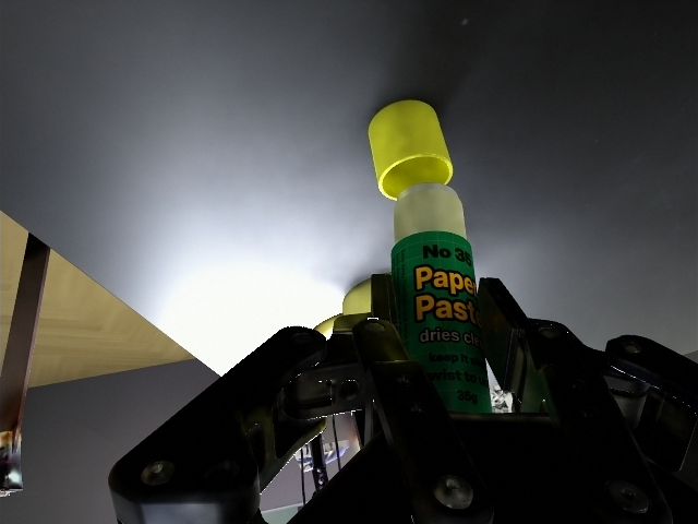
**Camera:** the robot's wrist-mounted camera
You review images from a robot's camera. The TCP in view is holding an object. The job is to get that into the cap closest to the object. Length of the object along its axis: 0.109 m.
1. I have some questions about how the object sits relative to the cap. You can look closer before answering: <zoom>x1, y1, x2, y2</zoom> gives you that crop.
<zoom>300, 90, 660, 450</zoom>
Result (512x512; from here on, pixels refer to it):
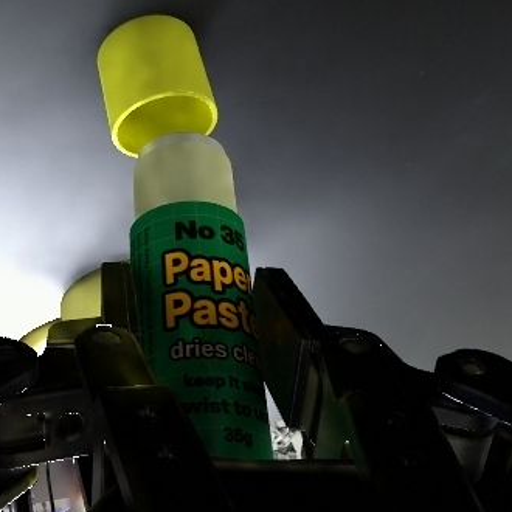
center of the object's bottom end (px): (180,159)
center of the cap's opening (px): (164,127)
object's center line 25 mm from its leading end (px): (186,234)
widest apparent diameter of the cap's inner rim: 99 px
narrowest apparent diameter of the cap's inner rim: 56 px
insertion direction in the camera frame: [-0.14, -0.88, 0.45]
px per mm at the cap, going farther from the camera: 2.0
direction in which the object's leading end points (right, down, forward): [0.03, -0.86, 0.52]
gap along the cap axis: 9.6 mm
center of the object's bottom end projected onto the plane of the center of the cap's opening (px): (173,131)
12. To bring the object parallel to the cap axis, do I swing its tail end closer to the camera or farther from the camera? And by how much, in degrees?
6.2° farther
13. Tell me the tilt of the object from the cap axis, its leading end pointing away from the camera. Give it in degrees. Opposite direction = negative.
6.2
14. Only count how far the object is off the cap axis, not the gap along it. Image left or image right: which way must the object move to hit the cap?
Image left
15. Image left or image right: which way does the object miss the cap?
Image right
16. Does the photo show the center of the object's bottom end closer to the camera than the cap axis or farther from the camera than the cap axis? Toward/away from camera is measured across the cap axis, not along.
farther
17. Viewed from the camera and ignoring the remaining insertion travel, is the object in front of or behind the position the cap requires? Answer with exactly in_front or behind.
behind
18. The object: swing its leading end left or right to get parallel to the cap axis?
left
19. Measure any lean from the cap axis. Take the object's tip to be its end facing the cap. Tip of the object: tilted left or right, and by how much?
Right by 8.0°
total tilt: 10.1°
